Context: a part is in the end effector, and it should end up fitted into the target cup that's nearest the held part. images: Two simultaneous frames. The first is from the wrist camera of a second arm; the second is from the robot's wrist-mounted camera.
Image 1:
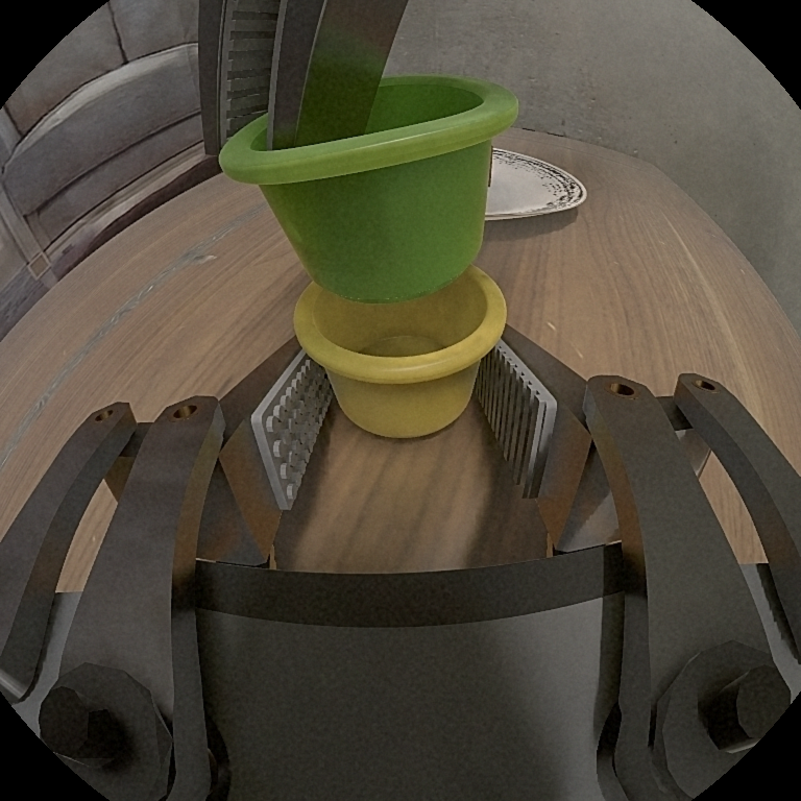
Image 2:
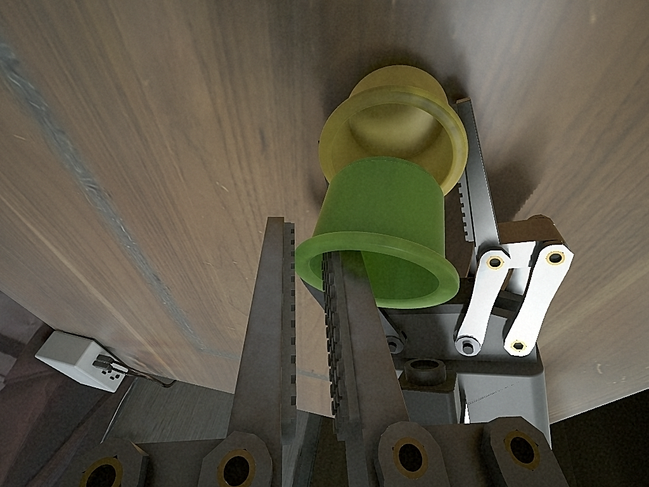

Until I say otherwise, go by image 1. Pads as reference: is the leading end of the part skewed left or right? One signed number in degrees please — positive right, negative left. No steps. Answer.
+14

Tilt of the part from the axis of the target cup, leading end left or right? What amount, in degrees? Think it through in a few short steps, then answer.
Leading end at [392, 246]
30 mm back along its center line: [366, 121]
If it were straight, that would be at [383, 114]
The difference has a component of 16.7 px left
At about 5.62 px/mm, that's 16.7 / 5.62 = 3.0 mm
Its back end leans asin(3.0 / 30) = 6° that way, so its leading end points right
Answer: Right, 6°

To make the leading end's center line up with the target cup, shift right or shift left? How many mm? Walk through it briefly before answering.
Leading end at [392, 246], target cup at [398, 294]
Gap along the axis ≈ 14.7 mm
Pushed straight in, it lands at [396, 298]
Its miss has a component of 2.6 px left
Scale that way ≈ 3.97 px/mm
Offset = 2.6 / 3.97 = 0.7 mm
Answer: Right, 0.7 mm

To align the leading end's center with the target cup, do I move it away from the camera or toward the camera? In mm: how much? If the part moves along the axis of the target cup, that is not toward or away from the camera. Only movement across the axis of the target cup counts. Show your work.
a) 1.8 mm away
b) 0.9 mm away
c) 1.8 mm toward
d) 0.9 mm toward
Image 1: leading end at [392, 246], target cup at [398, 294]
Image 2: leading end at [385, 191], target cup at [389, 162]
Let g be the gap along the axis, d the offset away from image 1's camera, and s the offset to the right in image 1
s ≈ -0.7 mm
In image 1 it looks 11.2 mm out along the axis: 0.83 g + 0.56 d = 11.2
In image 2 it looks 10.2 mm out along the axis: 0.59 g - 0.75 d - 0.3 s = 10.2
Solving: g = 14.7 mm, d = -1.8 mm
Answer: a

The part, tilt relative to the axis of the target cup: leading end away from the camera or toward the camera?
Away

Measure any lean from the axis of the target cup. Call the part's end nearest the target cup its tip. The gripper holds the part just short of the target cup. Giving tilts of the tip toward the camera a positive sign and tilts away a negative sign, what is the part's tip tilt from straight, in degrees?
-12°
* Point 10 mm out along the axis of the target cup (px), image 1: [396, 260]
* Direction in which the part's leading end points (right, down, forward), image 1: [0.14, 0.44, 0.89]
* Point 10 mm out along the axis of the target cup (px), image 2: [386, 179]
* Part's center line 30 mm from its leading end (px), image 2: [372, 269]
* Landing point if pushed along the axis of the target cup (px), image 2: [388, 166]
